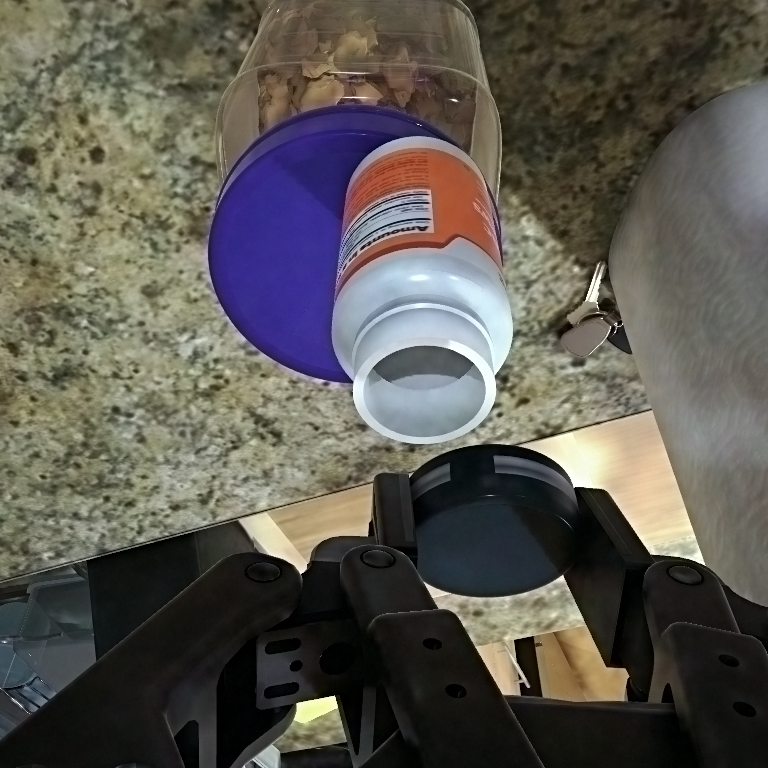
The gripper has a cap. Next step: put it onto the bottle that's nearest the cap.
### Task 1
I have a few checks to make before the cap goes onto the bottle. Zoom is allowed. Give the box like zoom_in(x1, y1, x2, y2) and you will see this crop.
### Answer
zoom_in(230, 210, 670, 650)
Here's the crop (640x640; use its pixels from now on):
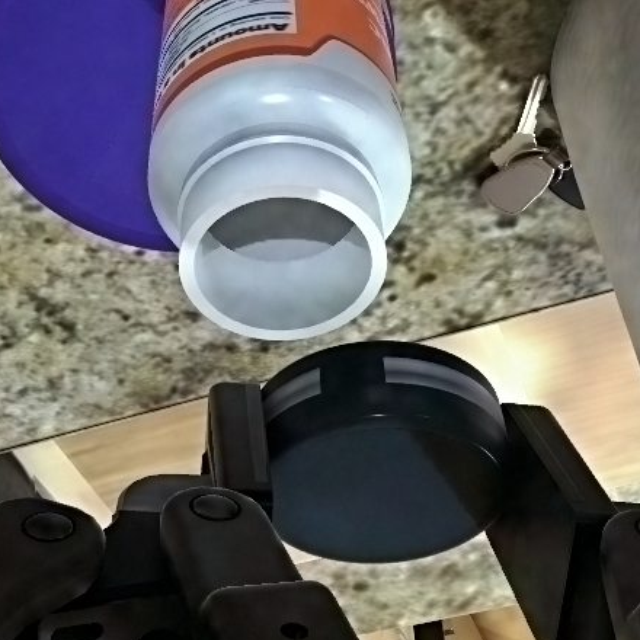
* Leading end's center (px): [373, 422]
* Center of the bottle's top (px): [282, 267]
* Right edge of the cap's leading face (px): [500, 415]
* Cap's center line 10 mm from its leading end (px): [378, 476]
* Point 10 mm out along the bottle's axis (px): [284, 307]
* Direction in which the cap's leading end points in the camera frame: [0.02, -0.69, 0.72]
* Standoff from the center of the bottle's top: 31.2 mm
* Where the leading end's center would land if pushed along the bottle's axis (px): [357, 285]
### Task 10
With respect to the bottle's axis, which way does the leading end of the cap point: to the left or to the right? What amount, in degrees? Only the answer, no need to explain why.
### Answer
0°
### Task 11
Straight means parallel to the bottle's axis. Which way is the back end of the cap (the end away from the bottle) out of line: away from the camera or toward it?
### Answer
Away from the camera
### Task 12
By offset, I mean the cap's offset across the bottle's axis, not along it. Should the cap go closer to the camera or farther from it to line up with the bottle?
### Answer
Closer
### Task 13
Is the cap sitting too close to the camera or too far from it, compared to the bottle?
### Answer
Too far
